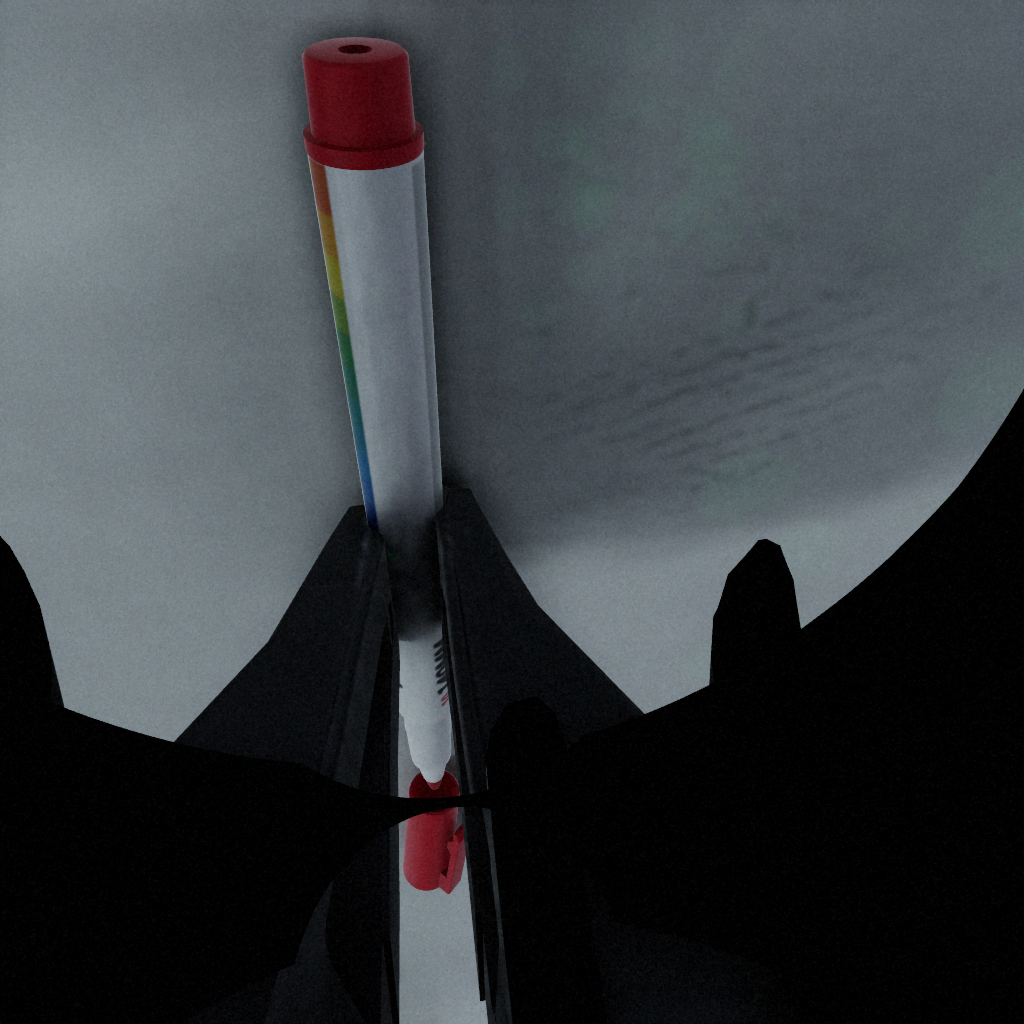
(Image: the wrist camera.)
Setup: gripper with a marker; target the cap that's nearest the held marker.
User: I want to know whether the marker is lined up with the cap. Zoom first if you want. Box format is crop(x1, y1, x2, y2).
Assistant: crop(360, 710, 510, 860)
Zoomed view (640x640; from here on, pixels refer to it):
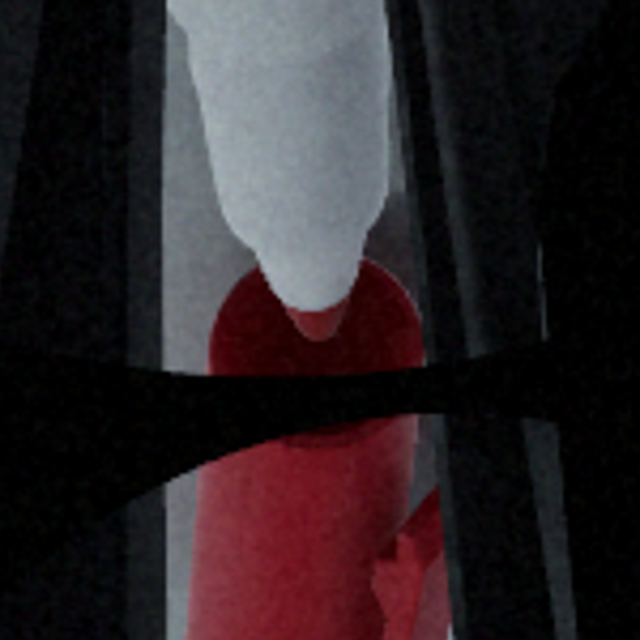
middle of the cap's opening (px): (317, 345)
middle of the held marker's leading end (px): (319, 328)
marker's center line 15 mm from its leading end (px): (303, 185)
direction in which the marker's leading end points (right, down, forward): [-0.03, 0.71, 0.71]
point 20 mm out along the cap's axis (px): (335, 140)
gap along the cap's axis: 3 mm
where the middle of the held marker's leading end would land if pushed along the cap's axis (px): (317, 352)
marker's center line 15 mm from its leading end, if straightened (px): (333, 174)
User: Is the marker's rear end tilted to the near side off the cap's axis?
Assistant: yes
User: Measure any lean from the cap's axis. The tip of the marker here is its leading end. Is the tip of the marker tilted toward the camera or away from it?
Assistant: away
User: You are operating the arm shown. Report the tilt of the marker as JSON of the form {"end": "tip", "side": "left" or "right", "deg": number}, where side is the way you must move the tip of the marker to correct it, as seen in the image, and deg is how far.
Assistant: {"end": "tip", "side": "left", "deg": 5}
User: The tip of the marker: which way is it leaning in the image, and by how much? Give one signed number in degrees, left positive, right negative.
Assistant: -5°
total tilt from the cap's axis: 6°
